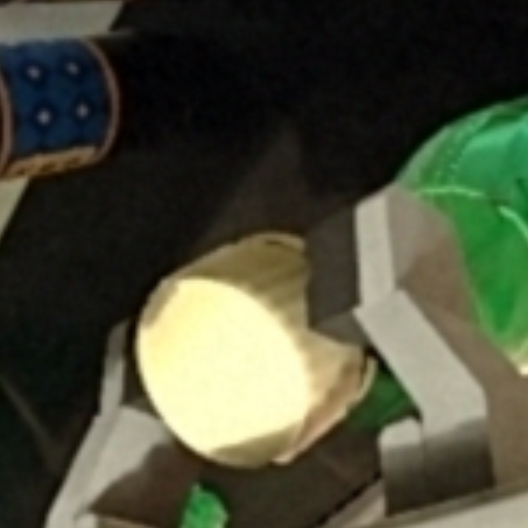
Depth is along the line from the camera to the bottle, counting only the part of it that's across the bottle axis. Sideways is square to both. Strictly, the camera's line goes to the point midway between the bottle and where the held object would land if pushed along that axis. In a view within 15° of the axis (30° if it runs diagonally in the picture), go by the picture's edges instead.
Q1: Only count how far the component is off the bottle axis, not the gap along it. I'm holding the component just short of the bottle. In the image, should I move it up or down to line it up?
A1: down
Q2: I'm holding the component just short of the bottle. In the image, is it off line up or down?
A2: up
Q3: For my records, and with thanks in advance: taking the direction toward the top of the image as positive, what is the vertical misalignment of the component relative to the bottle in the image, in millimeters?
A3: +8.3 mm
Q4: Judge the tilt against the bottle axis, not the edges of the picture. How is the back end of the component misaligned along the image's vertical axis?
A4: Tilted down
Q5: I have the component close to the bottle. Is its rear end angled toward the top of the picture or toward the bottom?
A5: Bottom
